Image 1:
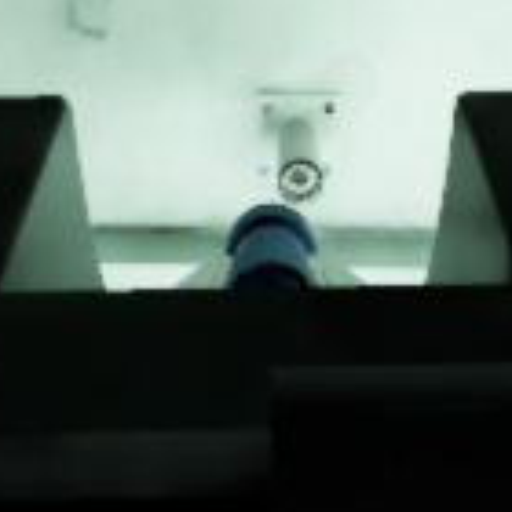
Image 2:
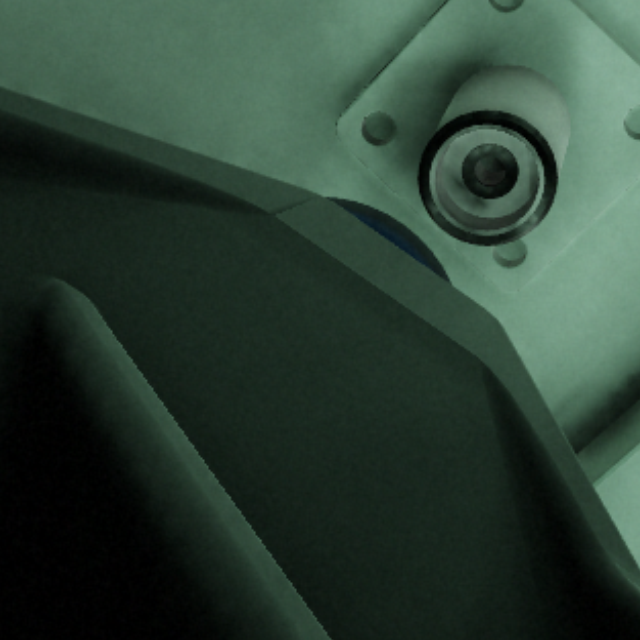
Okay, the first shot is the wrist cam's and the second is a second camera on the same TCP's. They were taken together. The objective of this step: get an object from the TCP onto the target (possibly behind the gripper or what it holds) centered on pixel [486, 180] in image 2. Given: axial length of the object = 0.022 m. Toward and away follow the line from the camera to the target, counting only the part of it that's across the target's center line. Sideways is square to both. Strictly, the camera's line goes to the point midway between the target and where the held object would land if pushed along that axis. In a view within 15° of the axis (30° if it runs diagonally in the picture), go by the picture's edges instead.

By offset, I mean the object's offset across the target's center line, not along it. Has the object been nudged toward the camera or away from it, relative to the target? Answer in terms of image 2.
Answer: Away from it

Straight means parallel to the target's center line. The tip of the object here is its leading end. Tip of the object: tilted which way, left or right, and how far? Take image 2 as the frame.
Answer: 5° to the right

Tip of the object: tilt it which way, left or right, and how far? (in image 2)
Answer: 5° to the left

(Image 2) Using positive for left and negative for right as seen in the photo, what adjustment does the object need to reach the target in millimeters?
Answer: -4.5 mm

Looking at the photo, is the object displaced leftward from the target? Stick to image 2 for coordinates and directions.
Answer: Yes

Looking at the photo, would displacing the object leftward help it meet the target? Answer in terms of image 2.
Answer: No
